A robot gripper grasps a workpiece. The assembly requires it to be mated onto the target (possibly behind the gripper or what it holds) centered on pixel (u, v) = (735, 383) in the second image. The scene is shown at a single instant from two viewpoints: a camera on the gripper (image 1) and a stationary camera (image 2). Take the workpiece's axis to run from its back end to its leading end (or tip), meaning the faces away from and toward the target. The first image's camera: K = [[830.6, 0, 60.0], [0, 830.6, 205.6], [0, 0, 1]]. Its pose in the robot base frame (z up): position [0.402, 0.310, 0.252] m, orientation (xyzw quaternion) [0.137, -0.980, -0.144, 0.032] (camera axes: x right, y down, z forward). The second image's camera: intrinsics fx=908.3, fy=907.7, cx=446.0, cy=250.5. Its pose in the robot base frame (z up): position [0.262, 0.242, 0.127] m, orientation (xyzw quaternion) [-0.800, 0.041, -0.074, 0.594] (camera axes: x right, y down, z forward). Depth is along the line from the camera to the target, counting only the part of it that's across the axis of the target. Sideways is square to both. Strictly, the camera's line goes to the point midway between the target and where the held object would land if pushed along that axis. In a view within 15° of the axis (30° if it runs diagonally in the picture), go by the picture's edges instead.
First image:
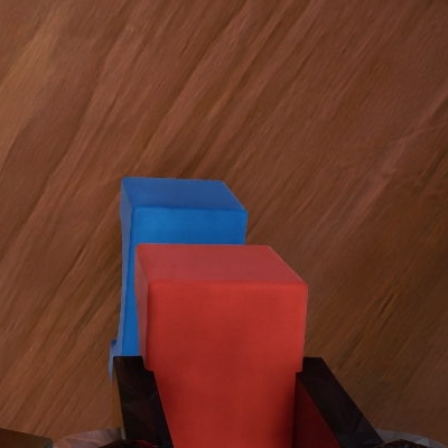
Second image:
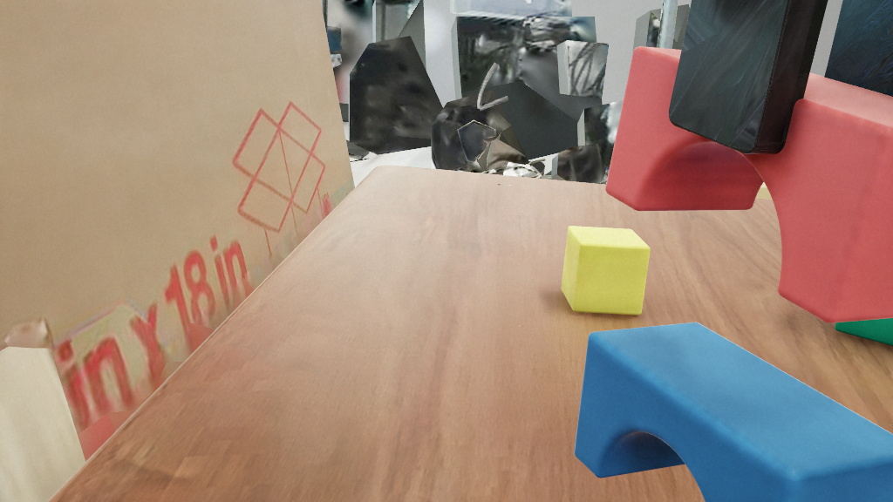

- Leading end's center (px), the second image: (761, 247)
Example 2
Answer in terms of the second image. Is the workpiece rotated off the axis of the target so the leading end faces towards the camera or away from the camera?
Away
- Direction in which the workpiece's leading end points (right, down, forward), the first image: [0.01, -0.20, 0.98]
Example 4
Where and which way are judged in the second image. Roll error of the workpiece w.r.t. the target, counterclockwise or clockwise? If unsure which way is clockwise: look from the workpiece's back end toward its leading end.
Counterclockwise
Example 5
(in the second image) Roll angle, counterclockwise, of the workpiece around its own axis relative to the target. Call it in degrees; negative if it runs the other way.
+2
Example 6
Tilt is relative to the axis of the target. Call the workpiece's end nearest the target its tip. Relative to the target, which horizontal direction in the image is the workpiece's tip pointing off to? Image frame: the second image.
Left
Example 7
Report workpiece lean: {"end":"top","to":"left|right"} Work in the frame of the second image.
{"end":"top","to":"right"}
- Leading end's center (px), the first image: (196, 373)
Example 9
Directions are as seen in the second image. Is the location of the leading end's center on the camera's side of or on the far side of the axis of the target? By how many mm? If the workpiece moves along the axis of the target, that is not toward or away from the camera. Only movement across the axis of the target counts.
Far side, 1 mm
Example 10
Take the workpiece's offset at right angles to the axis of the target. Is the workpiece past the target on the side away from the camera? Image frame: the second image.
Yes
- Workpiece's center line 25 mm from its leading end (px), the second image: (799, 110)
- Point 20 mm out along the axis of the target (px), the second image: (753, 281)
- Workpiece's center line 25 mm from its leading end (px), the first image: (216, 424)
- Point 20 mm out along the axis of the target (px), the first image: (194, 358)
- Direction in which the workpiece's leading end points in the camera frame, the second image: [-0.14, 0.93, 0.35]
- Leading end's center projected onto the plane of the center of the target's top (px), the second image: (737, 381)
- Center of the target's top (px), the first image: (180, 322)
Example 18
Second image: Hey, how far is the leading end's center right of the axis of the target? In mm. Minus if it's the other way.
0
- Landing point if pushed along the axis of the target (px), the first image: (177, 323)
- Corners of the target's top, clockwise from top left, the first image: (131, 206), (250, 210), (225, 427), (116, 425)
